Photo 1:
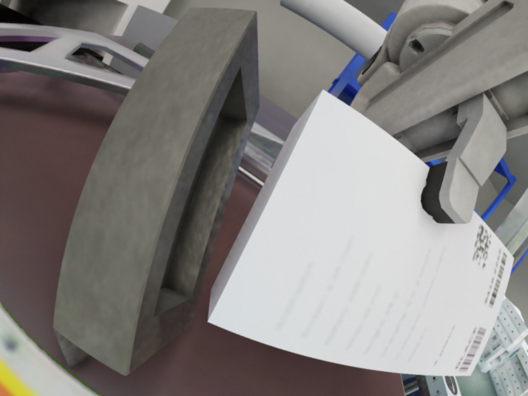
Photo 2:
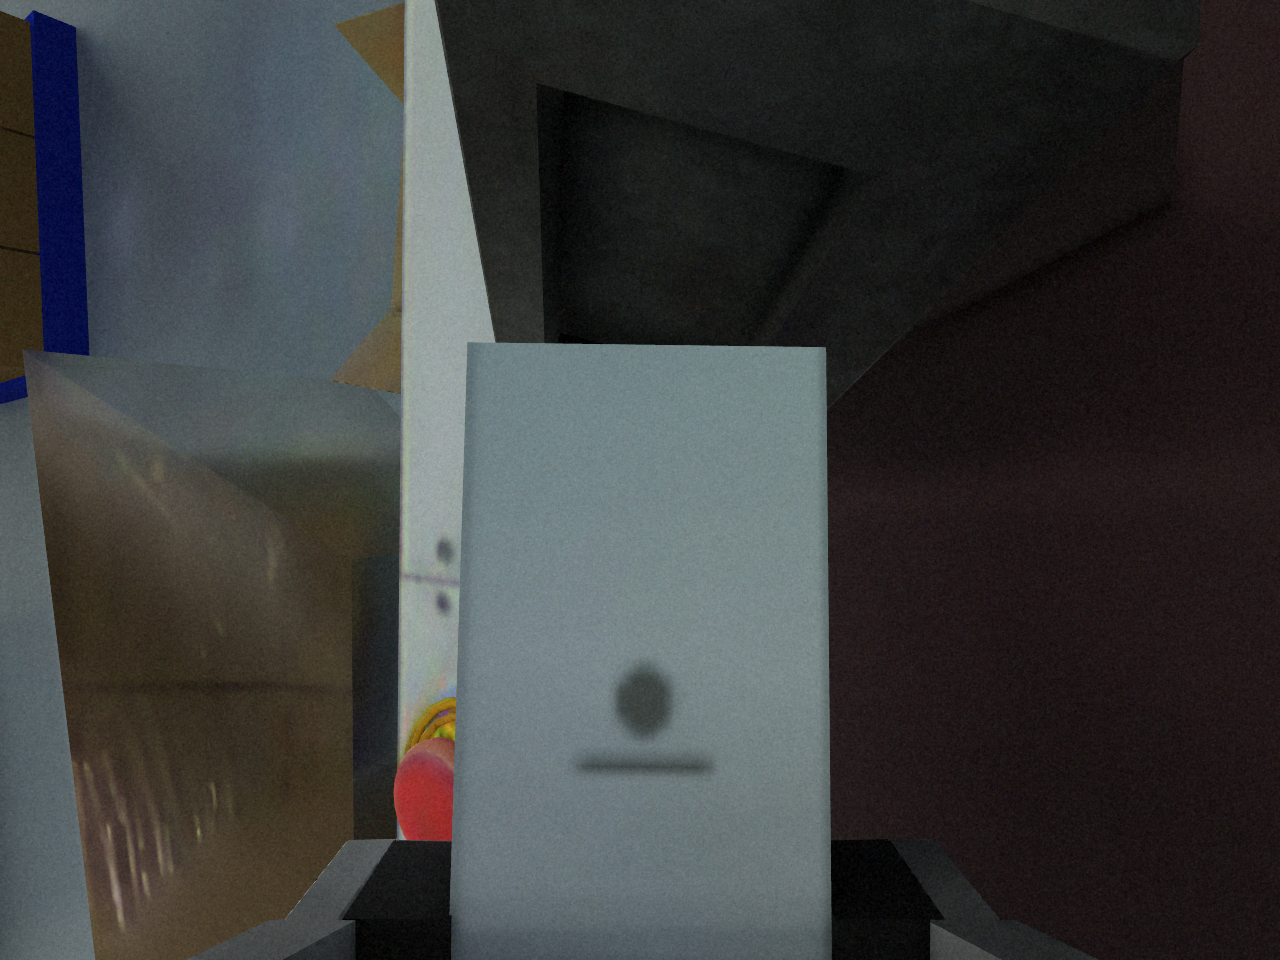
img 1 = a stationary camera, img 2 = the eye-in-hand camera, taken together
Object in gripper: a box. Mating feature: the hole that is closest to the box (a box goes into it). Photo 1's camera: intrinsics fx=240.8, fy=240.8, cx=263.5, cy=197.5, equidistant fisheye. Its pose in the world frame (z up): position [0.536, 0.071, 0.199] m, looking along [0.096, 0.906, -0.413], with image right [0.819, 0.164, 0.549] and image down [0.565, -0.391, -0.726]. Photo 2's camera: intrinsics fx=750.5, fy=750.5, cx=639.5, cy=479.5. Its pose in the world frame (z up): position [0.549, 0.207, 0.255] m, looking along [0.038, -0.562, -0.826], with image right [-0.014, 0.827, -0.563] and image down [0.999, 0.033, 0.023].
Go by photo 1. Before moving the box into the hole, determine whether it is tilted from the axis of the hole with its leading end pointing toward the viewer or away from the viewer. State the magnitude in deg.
11° toward

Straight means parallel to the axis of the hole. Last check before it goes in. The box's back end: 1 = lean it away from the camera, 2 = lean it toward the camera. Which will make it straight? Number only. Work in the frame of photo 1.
2

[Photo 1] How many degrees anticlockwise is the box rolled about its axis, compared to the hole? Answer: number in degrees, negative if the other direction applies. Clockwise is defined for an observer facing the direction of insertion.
5

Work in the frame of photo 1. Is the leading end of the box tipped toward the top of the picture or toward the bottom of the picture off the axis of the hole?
Up

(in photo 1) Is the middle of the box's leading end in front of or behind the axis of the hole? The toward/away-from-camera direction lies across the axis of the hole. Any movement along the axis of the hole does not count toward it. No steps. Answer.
Behind

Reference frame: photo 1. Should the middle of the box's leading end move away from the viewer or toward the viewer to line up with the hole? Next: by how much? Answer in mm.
1.8 mm toward

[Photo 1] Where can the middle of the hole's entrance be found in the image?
(209, 191)

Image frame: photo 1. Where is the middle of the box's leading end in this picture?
(260, 200)

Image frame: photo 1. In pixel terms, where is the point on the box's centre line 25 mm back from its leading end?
(321, 232)

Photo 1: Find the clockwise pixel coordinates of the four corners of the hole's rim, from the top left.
(240, 66), (247, 121), (191, 297), (153, 317)

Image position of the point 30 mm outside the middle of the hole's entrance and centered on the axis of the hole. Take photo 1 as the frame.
(295, 214)

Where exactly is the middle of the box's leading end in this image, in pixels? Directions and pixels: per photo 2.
(642, 415)

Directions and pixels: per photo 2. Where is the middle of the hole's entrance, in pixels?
(657, 314)

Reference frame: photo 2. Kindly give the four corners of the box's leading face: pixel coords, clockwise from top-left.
(467, 342), (826, 347), (724, 450), (554, 448)

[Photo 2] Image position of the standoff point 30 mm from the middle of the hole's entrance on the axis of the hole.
(612, 496)

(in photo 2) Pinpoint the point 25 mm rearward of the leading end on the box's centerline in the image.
(640, 588)

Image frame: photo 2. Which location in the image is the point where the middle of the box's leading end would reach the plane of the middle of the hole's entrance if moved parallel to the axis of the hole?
(667, 310)

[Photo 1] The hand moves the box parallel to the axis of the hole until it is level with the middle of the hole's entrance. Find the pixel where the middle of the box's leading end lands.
(212, 187)
